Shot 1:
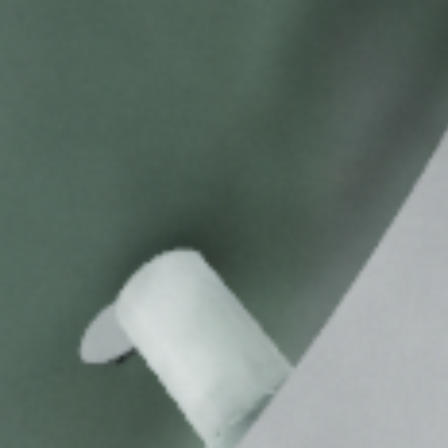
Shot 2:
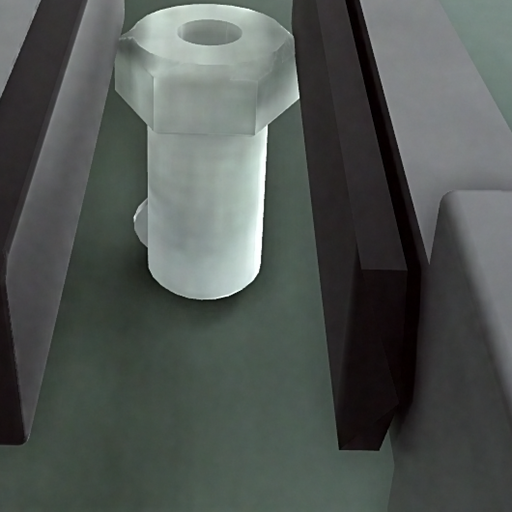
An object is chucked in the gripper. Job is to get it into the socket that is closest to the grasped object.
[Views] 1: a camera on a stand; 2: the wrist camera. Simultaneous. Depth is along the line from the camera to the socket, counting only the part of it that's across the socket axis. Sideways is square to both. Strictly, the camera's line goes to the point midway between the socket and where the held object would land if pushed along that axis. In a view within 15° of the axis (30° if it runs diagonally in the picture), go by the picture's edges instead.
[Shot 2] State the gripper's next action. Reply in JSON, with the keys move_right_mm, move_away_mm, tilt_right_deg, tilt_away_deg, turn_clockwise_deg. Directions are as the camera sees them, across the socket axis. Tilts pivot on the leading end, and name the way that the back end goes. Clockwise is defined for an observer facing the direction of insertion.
{"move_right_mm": -2.3, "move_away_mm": 7.8, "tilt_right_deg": 5, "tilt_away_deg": -7, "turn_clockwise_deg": 0}
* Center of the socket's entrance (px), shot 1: (123,330)
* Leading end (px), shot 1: (155,283)
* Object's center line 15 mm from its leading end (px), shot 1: (239,393)
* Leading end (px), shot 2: (204,266)
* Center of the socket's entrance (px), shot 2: (187,223)
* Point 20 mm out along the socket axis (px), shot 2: (205,66)
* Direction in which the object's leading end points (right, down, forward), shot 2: [-0.03, 0.92, 0.38]
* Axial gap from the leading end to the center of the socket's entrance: 2 mm
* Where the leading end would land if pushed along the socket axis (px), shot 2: (202,280)
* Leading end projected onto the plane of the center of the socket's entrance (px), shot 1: (145,272)
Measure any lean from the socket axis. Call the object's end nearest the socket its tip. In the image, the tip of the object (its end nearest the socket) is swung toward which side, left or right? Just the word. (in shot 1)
right
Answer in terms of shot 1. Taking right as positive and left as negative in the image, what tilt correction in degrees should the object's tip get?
-4°
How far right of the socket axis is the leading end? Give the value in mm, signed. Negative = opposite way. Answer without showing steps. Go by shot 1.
6
